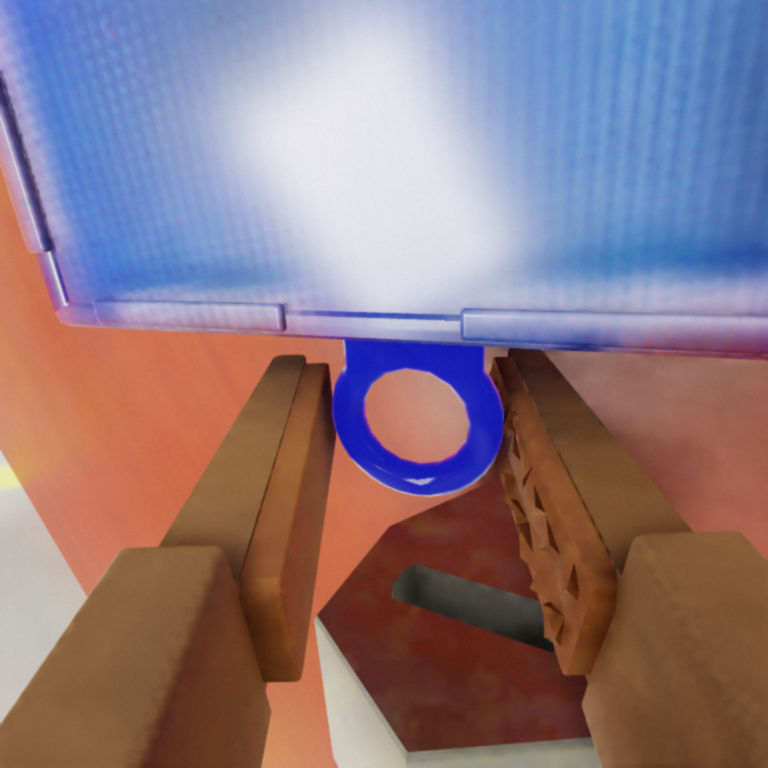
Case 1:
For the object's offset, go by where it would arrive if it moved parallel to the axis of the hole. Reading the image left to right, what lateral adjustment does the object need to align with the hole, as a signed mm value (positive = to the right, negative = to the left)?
+7.6 mm

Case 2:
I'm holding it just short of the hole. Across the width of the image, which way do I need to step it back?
To the right.

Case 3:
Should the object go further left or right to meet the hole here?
right

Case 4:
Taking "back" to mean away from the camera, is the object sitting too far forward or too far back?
too far forward

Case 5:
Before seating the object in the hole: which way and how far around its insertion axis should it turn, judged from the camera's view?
clockwise 9°

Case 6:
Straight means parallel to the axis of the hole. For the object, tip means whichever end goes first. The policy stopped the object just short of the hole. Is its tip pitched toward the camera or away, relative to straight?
Its tip is pitched away from the camera.

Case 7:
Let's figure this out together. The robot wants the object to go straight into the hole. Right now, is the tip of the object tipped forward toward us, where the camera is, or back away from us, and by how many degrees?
Back away from us, 3 degrees.

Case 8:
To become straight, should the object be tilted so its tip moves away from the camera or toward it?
It should be tilted so its tip moves toward the camera.
